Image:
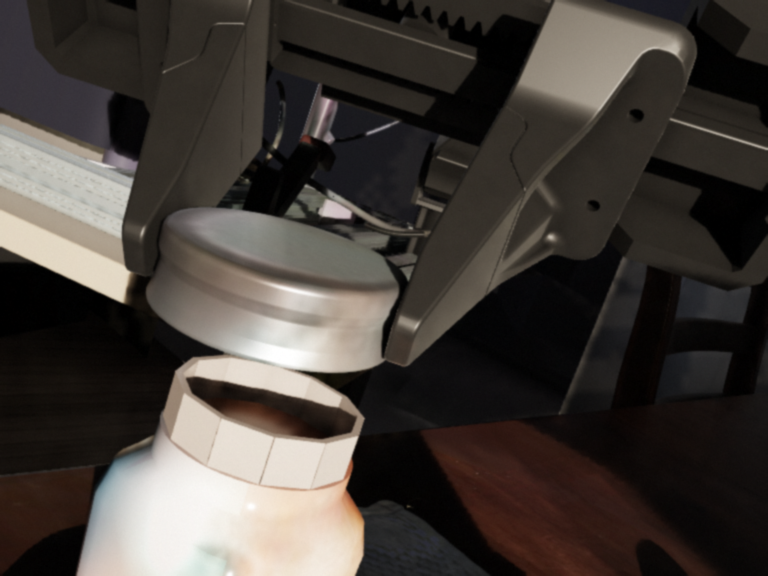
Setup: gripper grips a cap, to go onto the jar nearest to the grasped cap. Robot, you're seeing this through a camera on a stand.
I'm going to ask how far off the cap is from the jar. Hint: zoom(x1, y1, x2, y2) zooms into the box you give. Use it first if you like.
zoom(20, 100, 470, 550)
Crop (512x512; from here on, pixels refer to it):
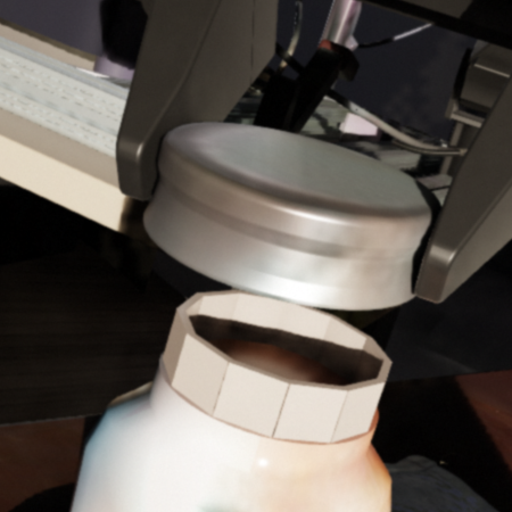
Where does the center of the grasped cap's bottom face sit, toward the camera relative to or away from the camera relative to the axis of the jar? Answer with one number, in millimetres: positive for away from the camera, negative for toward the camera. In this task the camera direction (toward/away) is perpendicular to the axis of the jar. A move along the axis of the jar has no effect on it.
-8.7
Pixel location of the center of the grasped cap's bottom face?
(286, 247)
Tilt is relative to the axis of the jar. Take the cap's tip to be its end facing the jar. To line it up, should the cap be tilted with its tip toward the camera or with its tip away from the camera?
Tilt it 4° with its tip toward the camera.
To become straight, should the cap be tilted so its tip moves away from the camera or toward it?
It should be tilted so its tip moves toward the camera.
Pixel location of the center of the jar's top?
(287, 335)
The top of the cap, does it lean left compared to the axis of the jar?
Yes
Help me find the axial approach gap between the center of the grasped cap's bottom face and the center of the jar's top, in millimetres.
16.7
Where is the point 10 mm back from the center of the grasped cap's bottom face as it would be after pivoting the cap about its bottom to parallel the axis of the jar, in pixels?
(306, 185)
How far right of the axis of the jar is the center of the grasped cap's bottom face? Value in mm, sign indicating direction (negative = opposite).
-4.3
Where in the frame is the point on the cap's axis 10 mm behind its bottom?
(303, 185)
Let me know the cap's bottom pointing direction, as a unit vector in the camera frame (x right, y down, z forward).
[-0.28, 0.92, 0.26]
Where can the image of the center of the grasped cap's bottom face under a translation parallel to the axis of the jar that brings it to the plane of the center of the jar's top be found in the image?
(254, 347)
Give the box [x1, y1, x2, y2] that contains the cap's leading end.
[142, 195, 421, 311]
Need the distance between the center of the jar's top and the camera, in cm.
15.1 cm
